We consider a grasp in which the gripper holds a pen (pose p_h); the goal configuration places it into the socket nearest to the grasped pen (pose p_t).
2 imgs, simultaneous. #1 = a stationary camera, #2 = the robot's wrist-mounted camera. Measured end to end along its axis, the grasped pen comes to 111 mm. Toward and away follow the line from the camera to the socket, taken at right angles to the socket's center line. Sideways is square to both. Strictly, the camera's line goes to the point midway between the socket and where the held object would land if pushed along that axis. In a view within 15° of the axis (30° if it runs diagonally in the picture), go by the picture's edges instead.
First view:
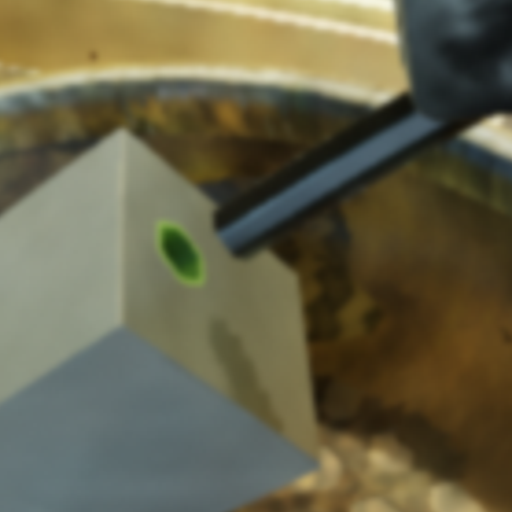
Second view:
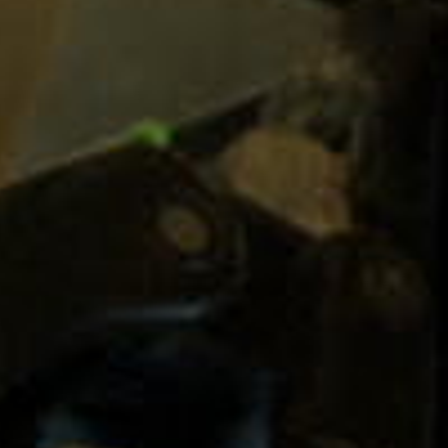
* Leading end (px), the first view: [231, 235]
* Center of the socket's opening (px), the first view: [180, 253]
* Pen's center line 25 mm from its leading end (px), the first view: [386, 139]
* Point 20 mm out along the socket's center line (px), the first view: [298, 181]
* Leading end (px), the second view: [197, 149]
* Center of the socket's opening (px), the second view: [154, 163]
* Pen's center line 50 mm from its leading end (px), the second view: [439, 56]
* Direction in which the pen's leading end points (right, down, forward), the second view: [-0.45, 0.22, 0.86]
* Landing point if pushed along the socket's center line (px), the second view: [165, 160]
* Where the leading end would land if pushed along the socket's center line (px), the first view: [185, 263]
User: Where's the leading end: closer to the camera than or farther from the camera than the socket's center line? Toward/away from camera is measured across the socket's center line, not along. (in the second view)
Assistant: Farther
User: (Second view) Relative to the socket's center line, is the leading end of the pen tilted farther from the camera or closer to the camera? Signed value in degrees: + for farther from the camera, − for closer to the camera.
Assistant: 1
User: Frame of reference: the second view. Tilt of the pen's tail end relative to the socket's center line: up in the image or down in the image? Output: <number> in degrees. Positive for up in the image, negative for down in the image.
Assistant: 1
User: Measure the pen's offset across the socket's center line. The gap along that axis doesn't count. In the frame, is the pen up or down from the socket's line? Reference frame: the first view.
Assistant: It's down from the line in the frame.
